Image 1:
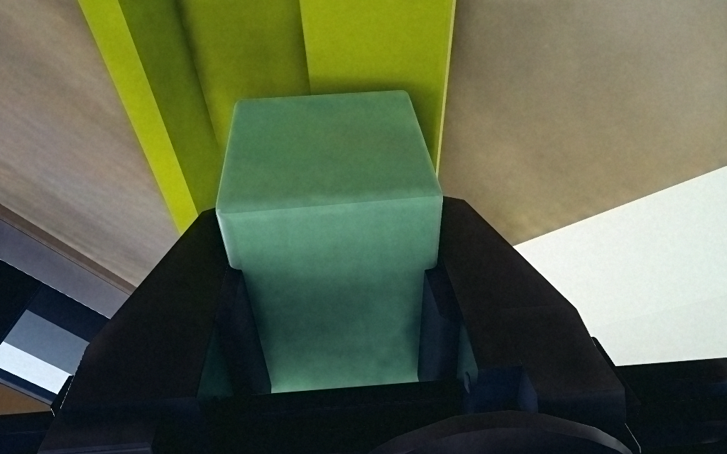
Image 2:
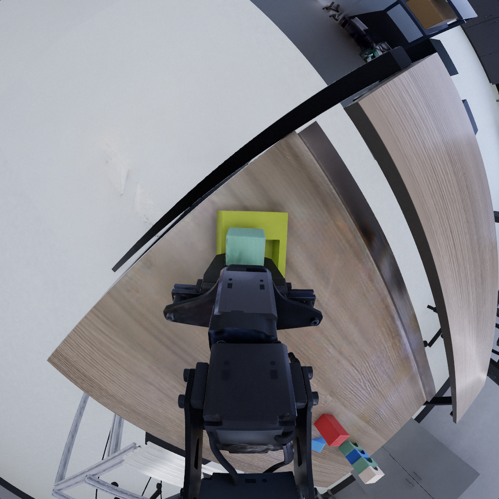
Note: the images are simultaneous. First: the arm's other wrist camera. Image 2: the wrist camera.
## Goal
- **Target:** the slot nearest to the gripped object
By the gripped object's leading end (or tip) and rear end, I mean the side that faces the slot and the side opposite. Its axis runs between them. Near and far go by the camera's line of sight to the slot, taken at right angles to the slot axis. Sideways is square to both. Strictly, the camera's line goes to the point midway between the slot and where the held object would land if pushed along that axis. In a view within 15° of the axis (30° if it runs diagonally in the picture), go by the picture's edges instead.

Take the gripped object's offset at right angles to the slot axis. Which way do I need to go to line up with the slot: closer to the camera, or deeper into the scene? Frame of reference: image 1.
Closer to the camera.
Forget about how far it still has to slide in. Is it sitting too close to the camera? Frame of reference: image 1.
No
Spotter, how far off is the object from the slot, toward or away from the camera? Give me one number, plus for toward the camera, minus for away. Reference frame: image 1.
-4.6 mm
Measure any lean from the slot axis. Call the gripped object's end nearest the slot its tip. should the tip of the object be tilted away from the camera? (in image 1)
no
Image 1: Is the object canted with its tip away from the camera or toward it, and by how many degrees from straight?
Tip away from the camera, 12.5°
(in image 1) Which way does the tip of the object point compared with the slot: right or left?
Left
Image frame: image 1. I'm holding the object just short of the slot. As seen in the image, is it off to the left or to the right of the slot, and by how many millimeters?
To the right, 23.8 mm
